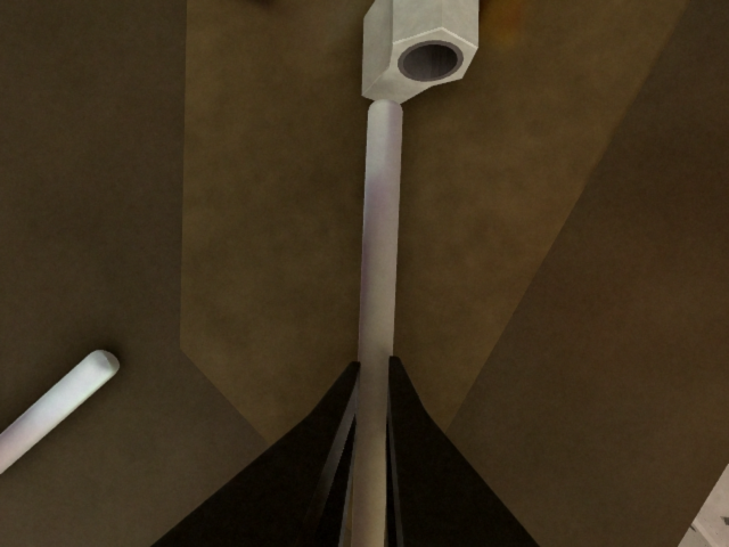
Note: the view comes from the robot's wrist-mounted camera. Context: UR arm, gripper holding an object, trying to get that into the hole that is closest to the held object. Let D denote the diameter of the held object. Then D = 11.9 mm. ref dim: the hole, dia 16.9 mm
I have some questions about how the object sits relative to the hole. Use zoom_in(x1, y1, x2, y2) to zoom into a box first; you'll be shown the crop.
zoom_in(240, 0, 530, 290)
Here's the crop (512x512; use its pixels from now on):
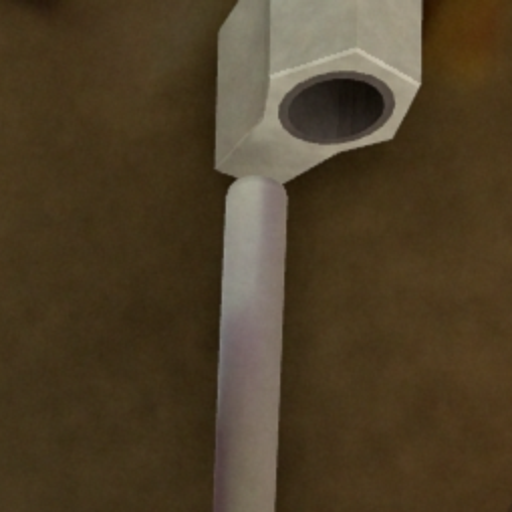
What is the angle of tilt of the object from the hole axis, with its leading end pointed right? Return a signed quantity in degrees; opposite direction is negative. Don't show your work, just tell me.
1
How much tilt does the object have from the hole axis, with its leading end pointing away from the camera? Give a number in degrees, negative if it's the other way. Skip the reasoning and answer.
5
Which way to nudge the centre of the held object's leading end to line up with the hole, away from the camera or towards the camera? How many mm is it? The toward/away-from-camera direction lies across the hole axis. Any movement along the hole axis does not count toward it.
9 mm towards
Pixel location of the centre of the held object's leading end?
(257, 188)
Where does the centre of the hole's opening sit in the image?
(335, 111)
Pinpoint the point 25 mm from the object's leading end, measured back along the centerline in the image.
(252, 311)
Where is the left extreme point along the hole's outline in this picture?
(287, 112)
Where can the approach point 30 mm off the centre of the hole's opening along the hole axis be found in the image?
(332, 274)
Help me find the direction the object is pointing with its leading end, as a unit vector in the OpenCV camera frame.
[0.05, -0.99, 0.14]
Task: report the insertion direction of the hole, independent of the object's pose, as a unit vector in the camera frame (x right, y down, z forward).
[0.03, -1.00, 0.06]
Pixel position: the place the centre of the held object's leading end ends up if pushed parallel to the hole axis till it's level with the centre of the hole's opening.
(258, 143)
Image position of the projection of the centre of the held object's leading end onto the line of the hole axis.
(334, 160)
